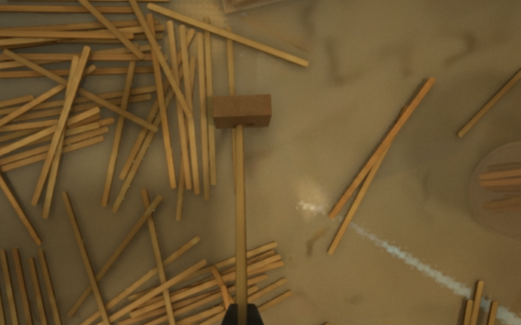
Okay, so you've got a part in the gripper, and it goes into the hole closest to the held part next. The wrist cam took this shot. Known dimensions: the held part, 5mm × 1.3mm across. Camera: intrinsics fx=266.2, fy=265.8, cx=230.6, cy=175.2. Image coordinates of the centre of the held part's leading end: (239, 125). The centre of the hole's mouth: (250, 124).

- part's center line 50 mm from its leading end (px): (240, 183)
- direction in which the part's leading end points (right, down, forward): [0.01, -0.78, 0.63]
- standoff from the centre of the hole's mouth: 3 mm
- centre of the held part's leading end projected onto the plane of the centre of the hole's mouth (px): (239, 122)
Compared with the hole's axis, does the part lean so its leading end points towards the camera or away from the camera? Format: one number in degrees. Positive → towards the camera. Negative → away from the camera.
-25
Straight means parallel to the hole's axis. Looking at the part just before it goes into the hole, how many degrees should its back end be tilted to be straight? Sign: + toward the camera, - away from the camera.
-25°
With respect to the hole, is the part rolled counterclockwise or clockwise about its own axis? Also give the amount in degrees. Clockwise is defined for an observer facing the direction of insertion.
Can't tell exactly from this view: probably between 12° clockwise and 52° counterclockwise. A closer look or another angle would help.
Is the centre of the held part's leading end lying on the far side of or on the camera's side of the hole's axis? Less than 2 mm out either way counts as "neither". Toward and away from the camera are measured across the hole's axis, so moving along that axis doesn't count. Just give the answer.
camera's side
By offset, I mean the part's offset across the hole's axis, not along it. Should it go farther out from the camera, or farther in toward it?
Farther out from the camera, 5 mm.
